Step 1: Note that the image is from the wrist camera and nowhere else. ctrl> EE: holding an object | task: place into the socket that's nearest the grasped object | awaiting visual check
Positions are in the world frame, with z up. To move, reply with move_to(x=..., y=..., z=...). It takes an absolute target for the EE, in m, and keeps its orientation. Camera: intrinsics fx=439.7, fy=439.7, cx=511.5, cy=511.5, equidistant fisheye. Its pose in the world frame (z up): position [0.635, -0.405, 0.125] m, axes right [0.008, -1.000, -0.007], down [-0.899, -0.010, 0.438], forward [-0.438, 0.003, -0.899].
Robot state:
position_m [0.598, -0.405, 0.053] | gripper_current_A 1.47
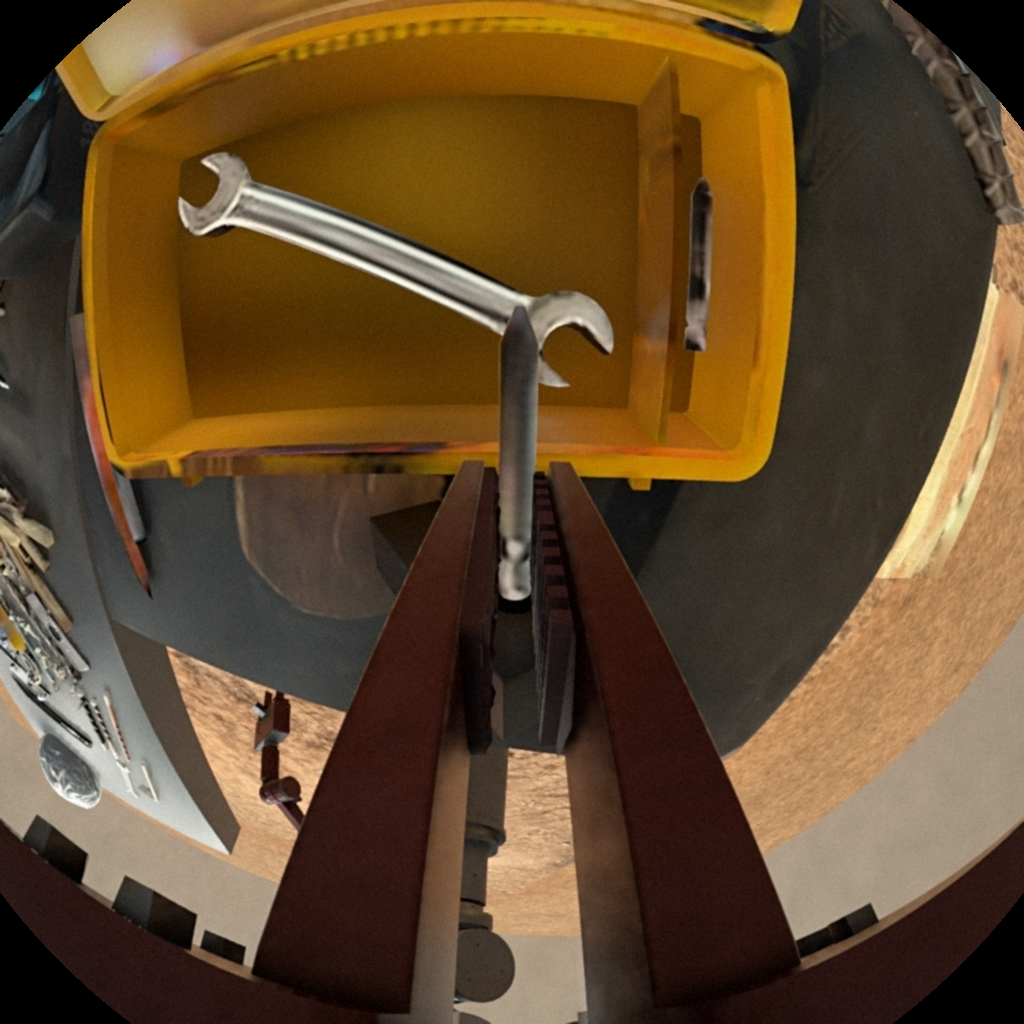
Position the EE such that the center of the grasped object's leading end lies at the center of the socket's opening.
move_to(x=0.593, y=-0.405, z=0.049)
